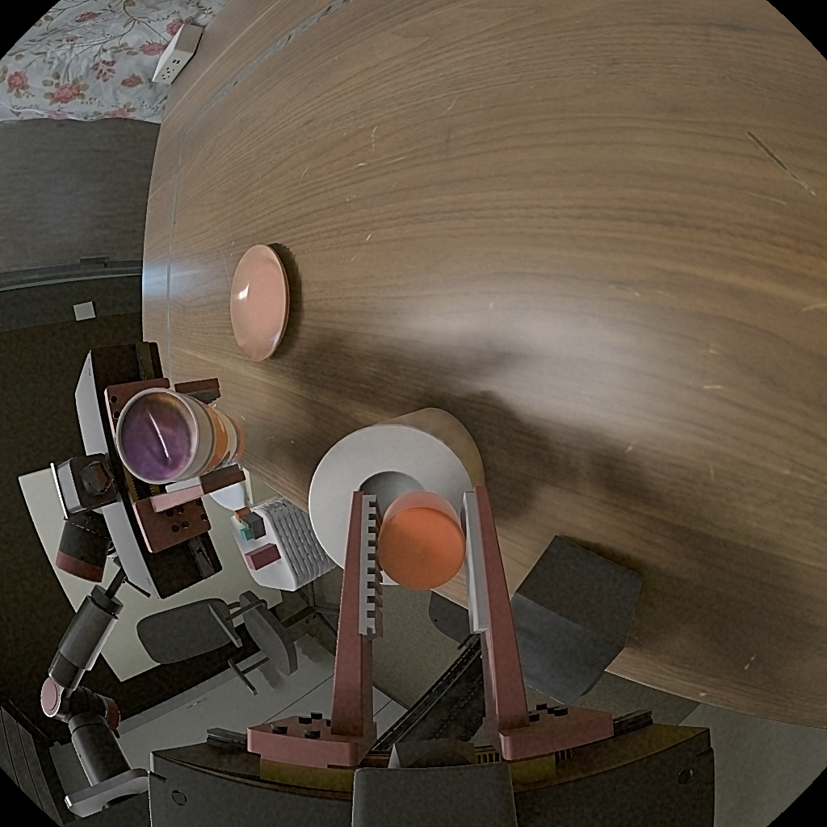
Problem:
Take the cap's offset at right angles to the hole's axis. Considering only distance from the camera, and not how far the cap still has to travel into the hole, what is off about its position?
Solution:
It is too far from the camera

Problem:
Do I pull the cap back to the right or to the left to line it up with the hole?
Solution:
left
